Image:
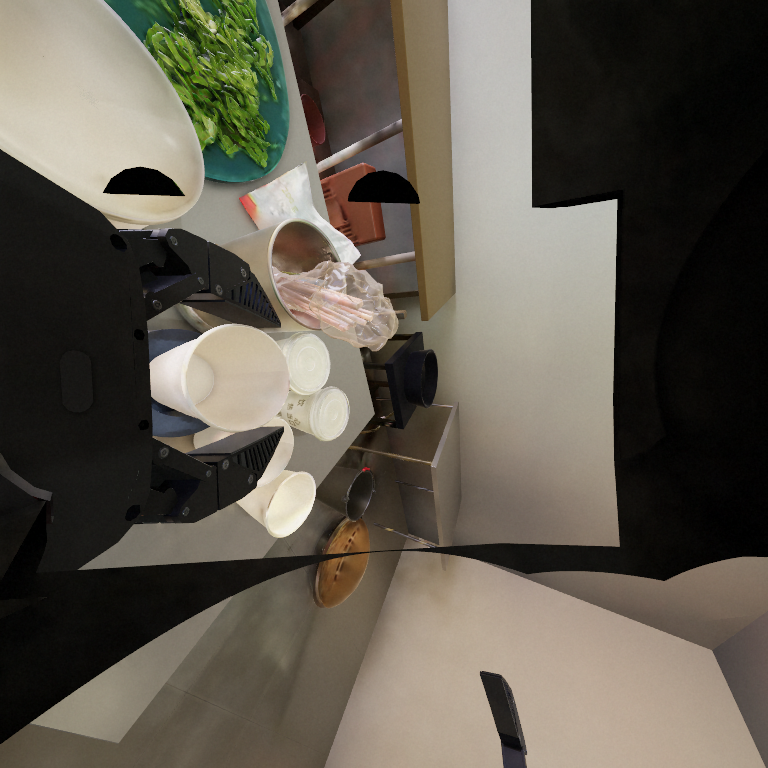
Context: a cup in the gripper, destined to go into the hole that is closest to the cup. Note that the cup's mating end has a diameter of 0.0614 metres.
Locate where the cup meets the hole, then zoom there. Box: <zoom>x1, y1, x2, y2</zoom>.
<zoom>70, 270, 300, 500</zoom>
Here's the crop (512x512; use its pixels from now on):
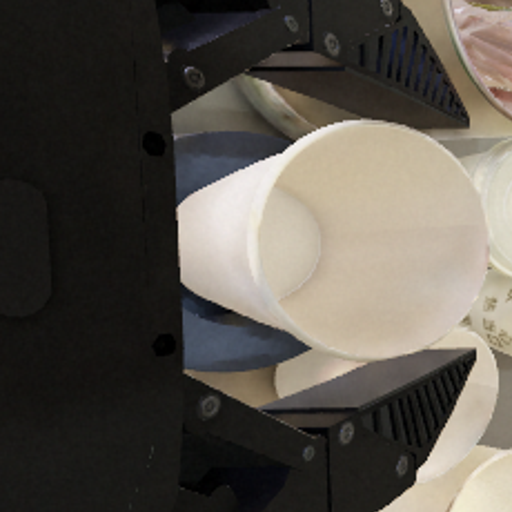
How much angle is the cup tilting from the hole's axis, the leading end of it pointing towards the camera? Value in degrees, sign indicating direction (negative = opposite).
-1
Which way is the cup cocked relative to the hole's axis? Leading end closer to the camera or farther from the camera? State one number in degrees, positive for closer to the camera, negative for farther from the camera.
-1
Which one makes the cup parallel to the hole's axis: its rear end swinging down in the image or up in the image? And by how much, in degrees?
Down, 4 degrees
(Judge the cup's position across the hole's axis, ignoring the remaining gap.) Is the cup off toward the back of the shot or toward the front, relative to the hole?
Toward the front
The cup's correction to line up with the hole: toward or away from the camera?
Away
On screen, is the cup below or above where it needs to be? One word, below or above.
above
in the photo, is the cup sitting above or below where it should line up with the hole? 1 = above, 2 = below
1
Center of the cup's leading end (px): (247, 243)
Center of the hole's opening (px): (256, 252)
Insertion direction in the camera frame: [-0.89, -0.07, 0.46]
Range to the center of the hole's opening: 29.7 cm
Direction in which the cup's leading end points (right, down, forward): [-0.89, 0.00, 0.46]
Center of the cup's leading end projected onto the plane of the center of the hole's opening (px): (244, 243)
